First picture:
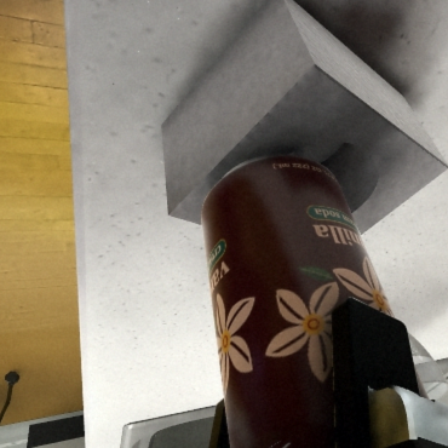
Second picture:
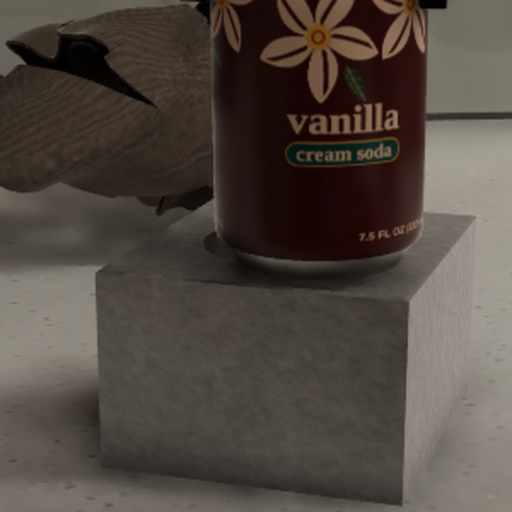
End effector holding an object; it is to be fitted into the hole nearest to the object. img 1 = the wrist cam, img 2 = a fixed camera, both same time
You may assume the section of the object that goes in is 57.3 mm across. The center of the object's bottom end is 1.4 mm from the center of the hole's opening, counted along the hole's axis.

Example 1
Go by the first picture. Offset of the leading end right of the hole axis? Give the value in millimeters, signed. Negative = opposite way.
-20.2
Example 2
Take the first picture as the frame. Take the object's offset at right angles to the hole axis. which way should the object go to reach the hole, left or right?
right
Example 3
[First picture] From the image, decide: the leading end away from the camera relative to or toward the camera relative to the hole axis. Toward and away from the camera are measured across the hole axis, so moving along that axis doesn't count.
Toward
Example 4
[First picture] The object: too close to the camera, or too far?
Too close
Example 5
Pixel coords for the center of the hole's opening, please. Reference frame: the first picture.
(317, 190)
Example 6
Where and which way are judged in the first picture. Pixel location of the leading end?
(269, 193)
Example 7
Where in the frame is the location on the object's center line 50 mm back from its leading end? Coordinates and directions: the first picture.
(298, 299)
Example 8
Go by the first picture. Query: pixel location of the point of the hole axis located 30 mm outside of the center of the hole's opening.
(338, 245)
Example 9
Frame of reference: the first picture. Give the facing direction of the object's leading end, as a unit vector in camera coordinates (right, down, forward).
[-0.29, -0.73, 0.62]
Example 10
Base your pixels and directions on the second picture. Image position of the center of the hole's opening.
(302, 242)
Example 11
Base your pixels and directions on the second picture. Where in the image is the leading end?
(318, 257)
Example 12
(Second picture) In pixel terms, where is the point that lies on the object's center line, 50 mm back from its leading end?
(319, 76)
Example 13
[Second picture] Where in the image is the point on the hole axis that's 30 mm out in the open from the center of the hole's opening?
(303, 140)
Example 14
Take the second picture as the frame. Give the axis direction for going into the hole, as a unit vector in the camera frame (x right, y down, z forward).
[-0.01, 0.95, 0.31]
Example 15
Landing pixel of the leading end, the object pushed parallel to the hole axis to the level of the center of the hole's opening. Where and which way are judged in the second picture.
(318, 262)
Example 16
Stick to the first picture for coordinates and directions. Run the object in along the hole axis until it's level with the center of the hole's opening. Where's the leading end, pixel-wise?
(268, 190)
